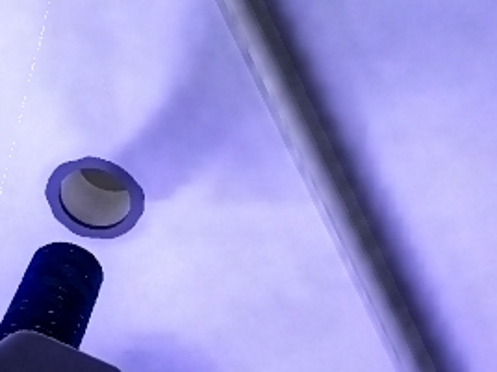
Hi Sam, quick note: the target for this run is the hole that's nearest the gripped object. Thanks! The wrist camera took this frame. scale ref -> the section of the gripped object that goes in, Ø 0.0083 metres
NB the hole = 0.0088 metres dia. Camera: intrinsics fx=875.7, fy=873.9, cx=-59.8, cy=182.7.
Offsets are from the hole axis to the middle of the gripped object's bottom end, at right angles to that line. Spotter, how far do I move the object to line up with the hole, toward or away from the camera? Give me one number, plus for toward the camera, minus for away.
+2 mm

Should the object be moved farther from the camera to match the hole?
No

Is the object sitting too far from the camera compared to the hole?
Yes
